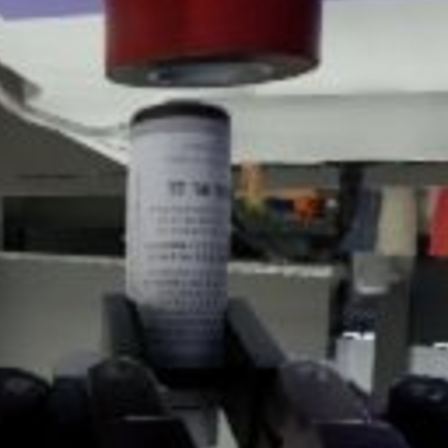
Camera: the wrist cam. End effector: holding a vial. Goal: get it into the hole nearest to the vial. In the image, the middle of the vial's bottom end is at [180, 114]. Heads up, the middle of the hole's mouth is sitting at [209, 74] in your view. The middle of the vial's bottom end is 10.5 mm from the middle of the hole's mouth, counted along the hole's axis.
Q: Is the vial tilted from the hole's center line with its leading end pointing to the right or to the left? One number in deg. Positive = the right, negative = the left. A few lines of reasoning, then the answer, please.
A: Leading end at [180, 114]
50 mm back along its center line: [175, 325]
If it were straight, that would be at [177, 322]
The difference has a component of 1.6 px to the left
At about 4.17 px/mm, that's 1.6 / 4.17 = 0.4 mm
Its tail end leans asin(0.4 / 50) = 0° that way
Answer: 0
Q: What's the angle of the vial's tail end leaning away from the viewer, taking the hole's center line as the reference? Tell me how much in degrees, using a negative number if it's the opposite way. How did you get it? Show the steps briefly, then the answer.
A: If it were straight, the vial would be seen about 84° from end-on
It's seen about 75° from end-on
Its tail end leans 84 - 75 = 9° toward the viewer, so its leading end points away from the viewer
Answer: -9
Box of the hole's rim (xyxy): [155, 65, 266, 82]
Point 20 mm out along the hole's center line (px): [208, 157]
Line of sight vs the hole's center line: 81°
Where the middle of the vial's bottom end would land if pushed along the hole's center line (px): [180, 68]
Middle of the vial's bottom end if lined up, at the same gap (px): [208, 118]
